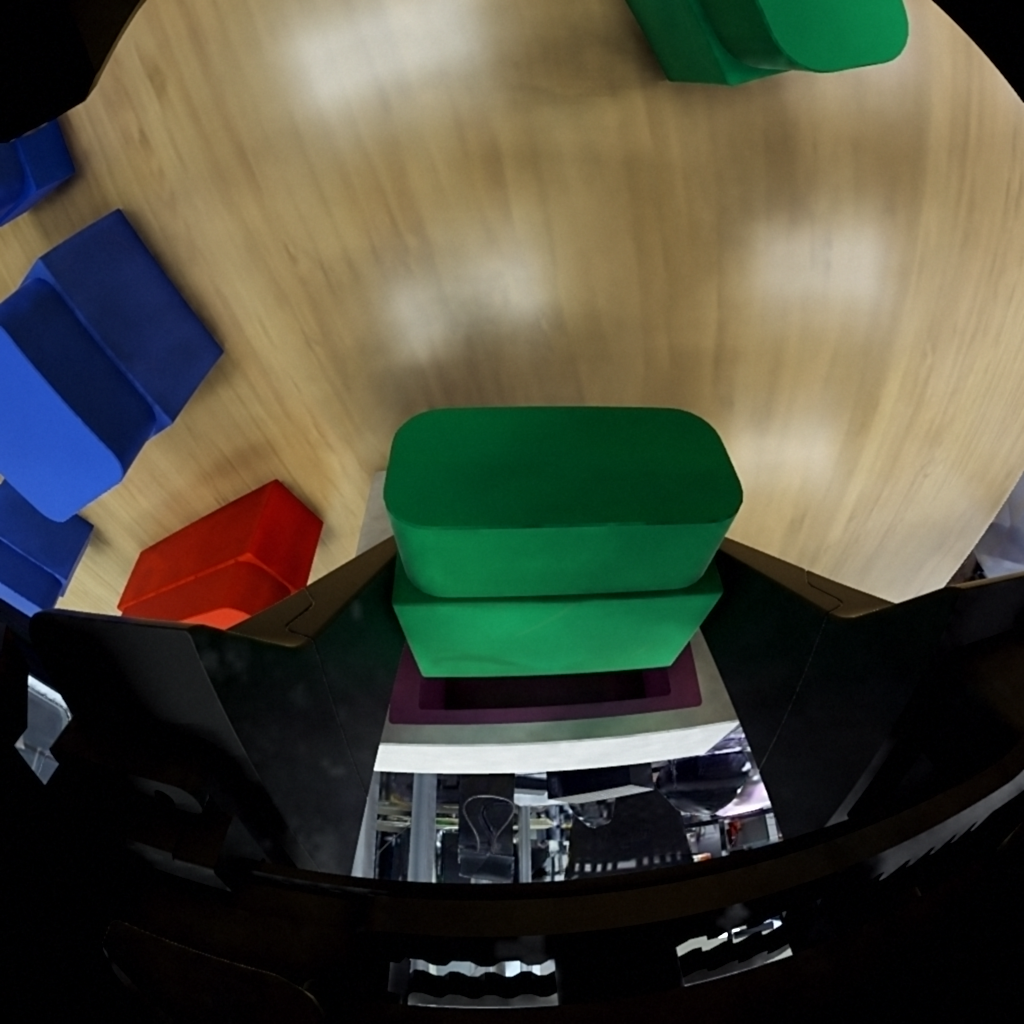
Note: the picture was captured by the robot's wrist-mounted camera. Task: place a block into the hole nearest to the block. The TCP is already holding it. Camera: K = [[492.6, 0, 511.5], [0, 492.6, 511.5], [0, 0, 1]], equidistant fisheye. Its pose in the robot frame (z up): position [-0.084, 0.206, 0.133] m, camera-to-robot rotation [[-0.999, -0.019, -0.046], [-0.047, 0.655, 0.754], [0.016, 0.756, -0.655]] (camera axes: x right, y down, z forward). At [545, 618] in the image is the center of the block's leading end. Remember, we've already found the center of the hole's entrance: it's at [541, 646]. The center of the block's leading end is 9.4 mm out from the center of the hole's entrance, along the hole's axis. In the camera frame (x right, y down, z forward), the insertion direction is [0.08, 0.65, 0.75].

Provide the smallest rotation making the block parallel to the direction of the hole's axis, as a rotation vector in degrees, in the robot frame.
[2, 0, 5]
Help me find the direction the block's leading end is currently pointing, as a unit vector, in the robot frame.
[-0.04, 1.00, -0.03]
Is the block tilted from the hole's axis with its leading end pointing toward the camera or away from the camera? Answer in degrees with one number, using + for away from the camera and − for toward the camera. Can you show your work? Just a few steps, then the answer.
Leading end at [545, 618]
50 mm back along its center line: [563, 491]
If it were straight, that would be at [539, 485]
The difference has a component of 6.3 px toward the camera
At about 4.06 px/mm, that's 6.3 / 4.06 = 1.6 mm
Its rear end leans asin(1.6 / 50) = 2° that way, so its leading end points away from the camera
Final answer: 2
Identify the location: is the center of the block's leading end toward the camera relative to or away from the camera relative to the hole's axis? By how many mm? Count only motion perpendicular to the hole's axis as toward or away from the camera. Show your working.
Leading end at [545, 618], hole at [541, 646]
Gap along the axis ≈ 9.4 mm
Pushed straight in, it lands at [546, 634]
Its miss has a component of 11.6 px away from the camera
Scale that way ≈ 3.24 px/mm
Offset = 11.6 / 3.24 = 3.6 mm
Final answer: away, 3.6 mm
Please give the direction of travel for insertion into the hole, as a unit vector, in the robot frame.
[-0.12, 0.99, 0.00]
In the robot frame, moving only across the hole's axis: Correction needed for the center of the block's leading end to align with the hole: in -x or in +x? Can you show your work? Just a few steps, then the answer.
Move right ≈ -1.3 mm, along [-0.99, -0.12, 0.01]
Move away from the camera ≈ -3.6 mm, along [-0.01, 0.00, -1.00]
x: -1.3 × -0.99 + -3.6 × -0.01 = 1.3 mm
Final answer: +x
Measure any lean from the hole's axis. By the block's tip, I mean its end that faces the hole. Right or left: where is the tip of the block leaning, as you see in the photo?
left
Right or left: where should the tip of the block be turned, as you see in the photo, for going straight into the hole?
right
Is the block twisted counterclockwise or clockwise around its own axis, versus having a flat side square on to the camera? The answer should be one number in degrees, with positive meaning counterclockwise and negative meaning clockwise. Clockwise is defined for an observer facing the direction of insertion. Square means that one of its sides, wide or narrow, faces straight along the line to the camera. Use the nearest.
11
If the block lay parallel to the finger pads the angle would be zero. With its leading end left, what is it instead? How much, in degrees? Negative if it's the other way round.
0
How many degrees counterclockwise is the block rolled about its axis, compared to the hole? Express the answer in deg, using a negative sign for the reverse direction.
1
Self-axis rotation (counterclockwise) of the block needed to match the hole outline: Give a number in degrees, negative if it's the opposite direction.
-1
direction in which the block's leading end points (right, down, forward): [-0.01, 0.63, 0.78]
